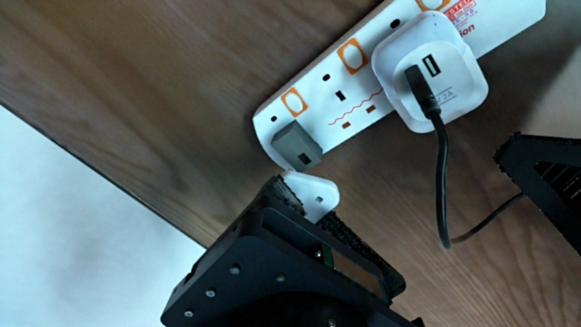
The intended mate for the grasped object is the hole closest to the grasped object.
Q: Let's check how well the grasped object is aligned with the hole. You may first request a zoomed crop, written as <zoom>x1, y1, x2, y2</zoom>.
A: <zoom>250, 120, 350, 220</zoom>
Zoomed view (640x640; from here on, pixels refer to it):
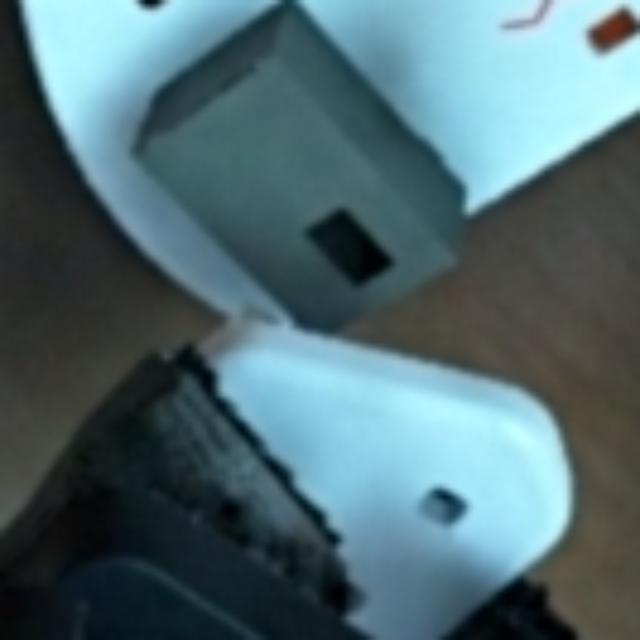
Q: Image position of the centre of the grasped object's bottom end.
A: [265, 320]
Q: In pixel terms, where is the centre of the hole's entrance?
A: [349, 247]
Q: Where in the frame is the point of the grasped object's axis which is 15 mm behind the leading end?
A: [247, 397]
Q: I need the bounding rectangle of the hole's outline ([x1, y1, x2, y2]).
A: [301, 205, 397, 288]
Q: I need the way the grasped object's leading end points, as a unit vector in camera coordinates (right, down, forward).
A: [0.15, -0.57, 0.81]
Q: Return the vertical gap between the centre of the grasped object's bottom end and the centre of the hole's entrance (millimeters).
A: 11.9 mm
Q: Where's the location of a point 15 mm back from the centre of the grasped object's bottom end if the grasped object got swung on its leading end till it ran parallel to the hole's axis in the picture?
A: [245, 398]
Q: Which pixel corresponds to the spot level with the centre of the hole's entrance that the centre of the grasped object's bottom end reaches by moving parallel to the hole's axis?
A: [279, 263]
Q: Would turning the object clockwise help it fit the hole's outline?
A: Yes.
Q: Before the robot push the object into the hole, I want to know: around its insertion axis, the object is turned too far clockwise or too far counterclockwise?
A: Too far counterclockwise
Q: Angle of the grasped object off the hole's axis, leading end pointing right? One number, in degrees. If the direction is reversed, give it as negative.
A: -1
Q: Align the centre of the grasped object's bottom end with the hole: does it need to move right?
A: Yes
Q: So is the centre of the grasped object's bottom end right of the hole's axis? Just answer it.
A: No
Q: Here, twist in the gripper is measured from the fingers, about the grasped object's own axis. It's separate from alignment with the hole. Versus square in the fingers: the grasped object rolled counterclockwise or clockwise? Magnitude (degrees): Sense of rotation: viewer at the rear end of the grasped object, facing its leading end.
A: Counterclockwise, 5 degrees
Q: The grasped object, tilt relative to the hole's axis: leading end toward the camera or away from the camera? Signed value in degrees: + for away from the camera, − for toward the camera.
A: 1
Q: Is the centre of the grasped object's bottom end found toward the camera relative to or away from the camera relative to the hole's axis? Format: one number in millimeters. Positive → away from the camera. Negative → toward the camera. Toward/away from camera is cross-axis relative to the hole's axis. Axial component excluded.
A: 4.9
